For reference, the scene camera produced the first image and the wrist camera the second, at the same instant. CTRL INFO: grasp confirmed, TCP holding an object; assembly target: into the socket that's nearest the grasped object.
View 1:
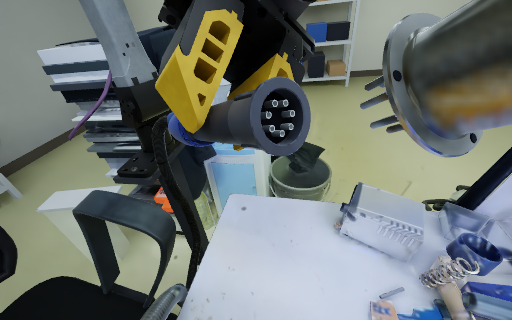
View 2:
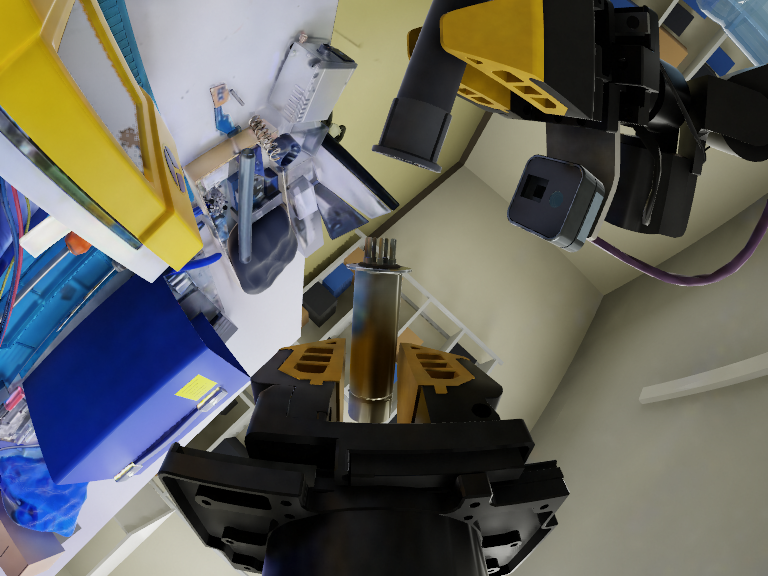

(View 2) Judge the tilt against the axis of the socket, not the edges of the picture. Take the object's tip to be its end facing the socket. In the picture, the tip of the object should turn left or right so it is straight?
right

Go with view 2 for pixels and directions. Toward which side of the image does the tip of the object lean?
Left

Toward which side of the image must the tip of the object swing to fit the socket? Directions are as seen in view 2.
Right

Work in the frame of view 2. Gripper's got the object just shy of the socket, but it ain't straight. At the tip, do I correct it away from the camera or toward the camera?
Toward

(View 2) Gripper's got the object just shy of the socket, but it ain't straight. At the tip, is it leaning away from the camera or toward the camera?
Away

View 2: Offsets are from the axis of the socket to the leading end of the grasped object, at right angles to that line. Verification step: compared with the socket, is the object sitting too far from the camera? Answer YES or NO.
YES

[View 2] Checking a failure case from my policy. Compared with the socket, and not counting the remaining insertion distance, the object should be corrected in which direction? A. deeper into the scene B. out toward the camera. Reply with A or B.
B
